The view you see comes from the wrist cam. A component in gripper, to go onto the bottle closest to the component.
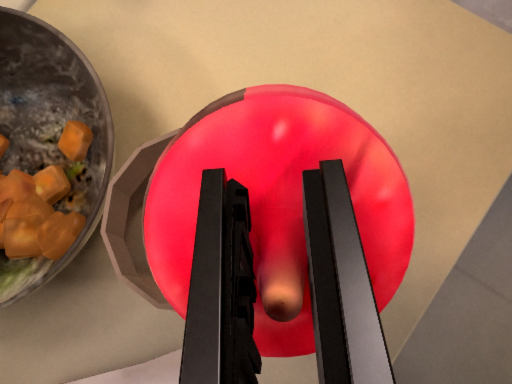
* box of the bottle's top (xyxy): [101, 127, 289, 313]
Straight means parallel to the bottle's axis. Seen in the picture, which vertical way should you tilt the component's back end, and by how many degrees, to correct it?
Up, 23°
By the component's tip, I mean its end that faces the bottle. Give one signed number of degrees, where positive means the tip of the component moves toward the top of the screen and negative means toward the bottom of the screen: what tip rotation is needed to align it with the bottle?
-23
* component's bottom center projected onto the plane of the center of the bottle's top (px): (275, 218)
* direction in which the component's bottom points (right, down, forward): [0.03, -0.17, 0.98]
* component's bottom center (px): (275, 207)
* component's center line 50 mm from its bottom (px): (277, 274)
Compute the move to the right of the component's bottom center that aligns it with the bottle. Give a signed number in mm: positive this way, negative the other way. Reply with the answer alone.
-23
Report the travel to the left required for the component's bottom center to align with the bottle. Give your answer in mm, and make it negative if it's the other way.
23
